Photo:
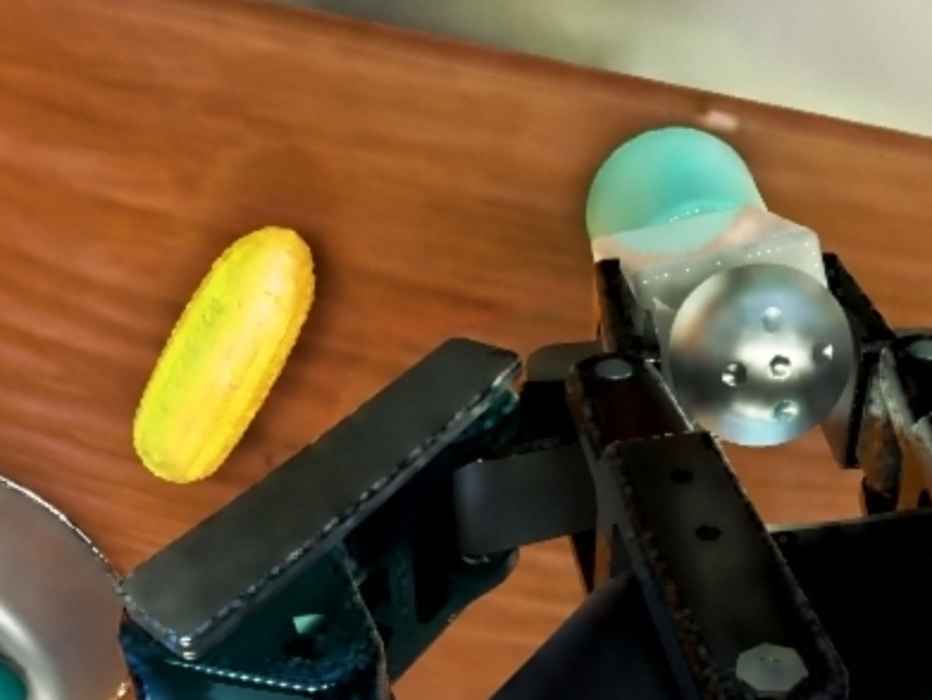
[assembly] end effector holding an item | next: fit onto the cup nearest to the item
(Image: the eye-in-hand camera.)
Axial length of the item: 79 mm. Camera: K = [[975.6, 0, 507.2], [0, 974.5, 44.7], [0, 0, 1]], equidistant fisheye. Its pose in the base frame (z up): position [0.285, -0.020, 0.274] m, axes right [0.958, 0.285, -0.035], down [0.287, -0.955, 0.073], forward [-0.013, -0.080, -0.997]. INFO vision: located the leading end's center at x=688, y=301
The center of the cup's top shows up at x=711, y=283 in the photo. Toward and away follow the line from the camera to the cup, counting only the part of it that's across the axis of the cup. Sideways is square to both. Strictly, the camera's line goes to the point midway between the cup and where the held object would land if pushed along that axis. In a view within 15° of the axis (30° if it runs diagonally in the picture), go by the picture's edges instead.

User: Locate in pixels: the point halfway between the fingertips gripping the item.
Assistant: x=713, y=306

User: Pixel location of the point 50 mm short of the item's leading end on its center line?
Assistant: x=736, y=336

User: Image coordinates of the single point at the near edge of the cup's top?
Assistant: x=676, y=211

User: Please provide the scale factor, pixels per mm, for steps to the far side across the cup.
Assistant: 4.1

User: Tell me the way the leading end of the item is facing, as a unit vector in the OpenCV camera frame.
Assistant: [0.03, 0.15, 0.99]

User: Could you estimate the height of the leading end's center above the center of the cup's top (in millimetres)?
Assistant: 16 mm

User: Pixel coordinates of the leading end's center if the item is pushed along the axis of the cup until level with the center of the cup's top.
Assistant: x=678, y=279

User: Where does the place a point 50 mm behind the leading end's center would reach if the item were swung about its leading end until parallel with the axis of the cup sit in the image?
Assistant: x=732, y=403

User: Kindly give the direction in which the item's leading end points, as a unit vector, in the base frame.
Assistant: [0.06, -0.21, -0.97]

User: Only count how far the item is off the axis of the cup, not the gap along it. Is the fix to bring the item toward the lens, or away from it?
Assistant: Away from the lens, 5 mm.

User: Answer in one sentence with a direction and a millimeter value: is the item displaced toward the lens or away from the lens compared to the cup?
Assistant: It is displaced 5 mm toward the lens.

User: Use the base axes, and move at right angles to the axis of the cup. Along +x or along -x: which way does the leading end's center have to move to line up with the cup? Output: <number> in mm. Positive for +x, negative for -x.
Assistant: 7

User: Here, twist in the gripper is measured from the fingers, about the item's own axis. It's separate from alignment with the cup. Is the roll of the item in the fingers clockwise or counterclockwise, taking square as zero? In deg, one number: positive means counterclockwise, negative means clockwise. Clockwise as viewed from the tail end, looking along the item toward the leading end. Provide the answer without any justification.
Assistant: 11.0

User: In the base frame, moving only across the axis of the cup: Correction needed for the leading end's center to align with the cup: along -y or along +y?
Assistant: +y

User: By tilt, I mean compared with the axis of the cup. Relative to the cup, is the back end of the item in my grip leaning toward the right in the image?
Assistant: Yes

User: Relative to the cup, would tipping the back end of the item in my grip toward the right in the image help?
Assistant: No

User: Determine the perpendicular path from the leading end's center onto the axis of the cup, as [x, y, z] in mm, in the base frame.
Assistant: [7.5, 0.9, 0.0]

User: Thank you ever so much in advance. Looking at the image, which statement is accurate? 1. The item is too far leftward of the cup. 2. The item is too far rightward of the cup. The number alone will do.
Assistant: 1

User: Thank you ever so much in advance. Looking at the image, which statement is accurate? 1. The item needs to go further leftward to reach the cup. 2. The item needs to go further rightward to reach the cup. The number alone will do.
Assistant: 2

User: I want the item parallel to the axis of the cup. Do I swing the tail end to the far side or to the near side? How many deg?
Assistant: Far side, 11.5°

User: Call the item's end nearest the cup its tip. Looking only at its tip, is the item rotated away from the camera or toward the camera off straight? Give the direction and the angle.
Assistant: Away from the camera, 11.5°

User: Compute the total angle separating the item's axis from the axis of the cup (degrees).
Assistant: 12.8°
